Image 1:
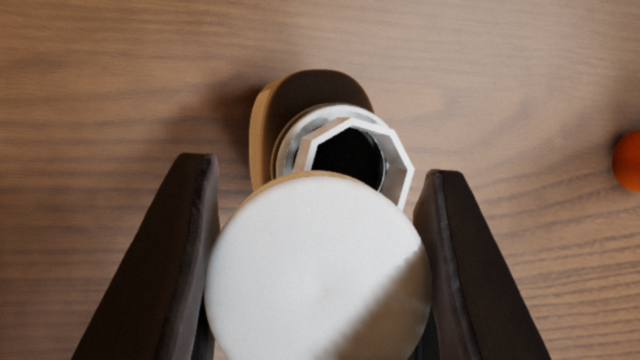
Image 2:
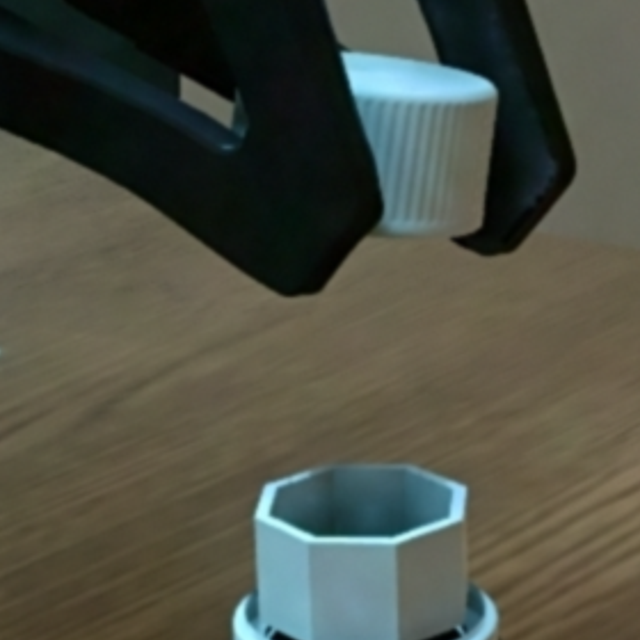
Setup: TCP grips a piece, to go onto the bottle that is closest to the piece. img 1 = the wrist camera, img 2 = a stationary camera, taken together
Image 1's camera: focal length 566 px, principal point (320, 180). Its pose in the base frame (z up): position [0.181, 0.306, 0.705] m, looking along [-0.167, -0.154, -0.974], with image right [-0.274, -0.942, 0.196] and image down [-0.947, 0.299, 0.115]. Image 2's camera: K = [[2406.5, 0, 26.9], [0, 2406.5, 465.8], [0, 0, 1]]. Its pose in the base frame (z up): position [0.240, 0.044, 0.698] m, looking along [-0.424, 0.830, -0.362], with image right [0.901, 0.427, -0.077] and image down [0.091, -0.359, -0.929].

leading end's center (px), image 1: (315, 267)
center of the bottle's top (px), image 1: (358, 177)
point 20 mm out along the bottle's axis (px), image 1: (388, 190)
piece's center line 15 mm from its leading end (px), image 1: (318, 290)
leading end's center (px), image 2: (350, 209)
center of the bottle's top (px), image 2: (361, 502)
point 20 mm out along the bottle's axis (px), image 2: (356, 331)
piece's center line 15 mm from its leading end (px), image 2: (368, 78)
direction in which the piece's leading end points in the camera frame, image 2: [-0.09, 0.95, 0.30]
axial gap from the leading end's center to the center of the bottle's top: 28.7 mm
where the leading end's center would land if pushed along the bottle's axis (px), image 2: (357, 444)
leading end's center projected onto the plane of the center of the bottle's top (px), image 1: (288, 229)
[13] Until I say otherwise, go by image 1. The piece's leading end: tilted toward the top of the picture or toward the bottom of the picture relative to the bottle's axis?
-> down
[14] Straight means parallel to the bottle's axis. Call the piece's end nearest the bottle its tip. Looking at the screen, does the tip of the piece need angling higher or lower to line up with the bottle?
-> Higher
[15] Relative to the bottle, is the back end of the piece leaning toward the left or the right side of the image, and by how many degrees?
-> Toward the left side, 9.0 degrees
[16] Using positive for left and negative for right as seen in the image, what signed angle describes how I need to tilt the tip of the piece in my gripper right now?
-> 9.0°
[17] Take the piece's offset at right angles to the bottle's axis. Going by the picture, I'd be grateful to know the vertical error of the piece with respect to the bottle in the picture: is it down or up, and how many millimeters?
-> Down, 10.3 mm
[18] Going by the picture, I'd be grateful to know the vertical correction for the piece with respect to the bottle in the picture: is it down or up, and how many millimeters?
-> Up, 10.3 mm
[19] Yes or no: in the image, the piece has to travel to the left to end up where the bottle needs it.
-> No
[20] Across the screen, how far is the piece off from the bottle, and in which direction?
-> 14.5 mm to the left
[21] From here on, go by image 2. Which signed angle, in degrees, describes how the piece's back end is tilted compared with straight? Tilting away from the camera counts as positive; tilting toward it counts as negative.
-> +4.6°
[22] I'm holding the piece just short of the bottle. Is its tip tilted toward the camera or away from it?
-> Toward the camera.
